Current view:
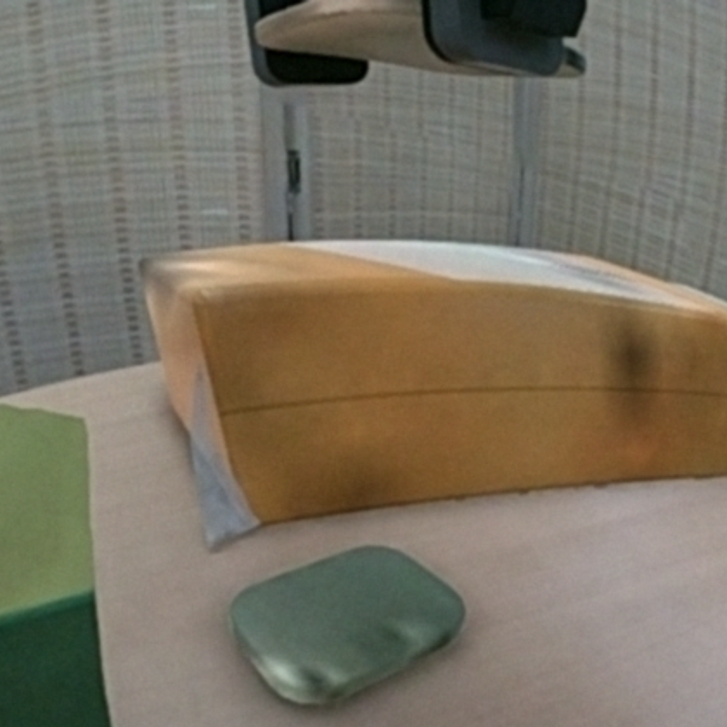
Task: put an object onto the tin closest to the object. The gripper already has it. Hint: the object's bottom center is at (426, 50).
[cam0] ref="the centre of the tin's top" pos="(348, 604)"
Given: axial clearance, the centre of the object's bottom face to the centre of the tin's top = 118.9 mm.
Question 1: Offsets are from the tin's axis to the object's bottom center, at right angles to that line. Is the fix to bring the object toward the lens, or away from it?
Toward the lens, 7 mm.

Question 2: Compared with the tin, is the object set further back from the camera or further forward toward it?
Further back

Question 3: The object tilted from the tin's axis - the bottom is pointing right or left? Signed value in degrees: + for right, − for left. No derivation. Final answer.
-1

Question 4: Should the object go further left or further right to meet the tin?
left

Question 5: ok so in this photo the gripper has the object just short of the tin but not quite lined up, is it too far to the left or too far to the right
too far to the right

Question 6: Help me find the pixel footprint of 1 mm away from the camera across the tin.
2.7

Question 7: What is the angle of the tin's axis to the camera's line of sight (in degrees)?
51°

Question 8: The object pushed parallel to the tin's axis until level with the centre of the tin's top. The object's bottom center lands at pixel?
(395, 591)
